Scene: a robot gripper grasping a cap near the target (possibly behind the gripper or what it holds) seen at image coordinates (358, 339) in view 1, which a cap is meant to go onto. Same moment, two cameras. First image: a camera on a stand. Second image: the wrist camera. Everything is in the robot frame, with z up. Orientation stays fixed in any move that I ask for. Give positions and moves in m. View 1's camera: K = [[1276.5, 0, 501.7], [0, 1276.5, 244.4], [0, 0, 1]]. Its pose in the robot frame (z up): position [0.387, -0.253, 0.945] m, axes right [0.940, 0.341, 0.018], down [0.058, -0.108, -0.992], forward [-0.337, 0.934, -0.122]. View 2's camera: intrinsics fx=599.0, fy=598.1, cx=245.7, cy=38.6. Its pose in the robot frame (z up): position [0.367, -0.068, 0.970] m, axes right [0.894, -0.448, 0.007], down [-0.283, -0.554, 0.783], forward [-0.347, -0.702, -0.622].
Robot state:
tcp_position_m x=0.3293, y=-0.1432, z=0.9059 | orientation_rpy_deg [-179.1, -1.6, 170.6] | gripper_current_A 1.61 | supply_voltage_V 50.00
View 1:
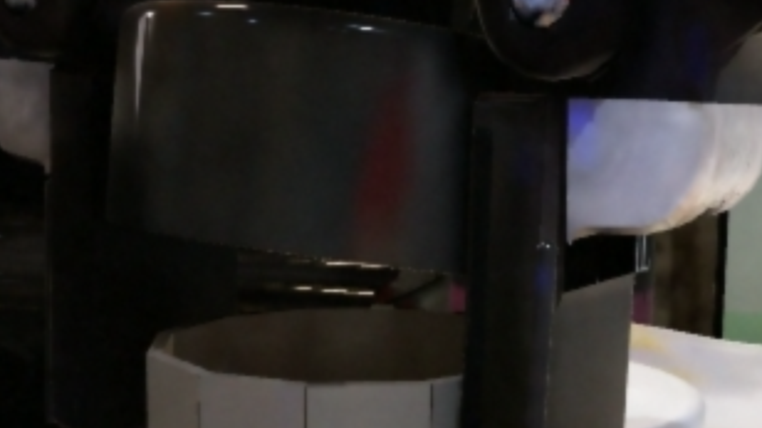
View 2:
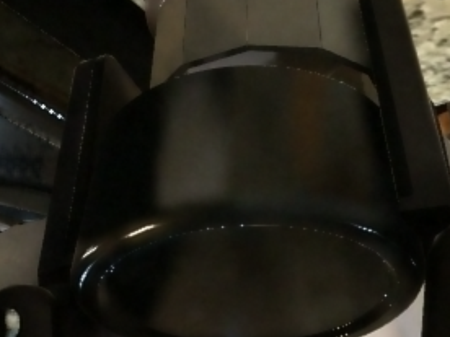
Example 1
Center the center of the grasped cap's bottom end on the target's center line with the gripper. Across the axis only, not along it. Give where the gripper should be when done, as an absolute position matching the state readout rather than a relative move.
x=0.3320, y=-0.1450, z=0.9059
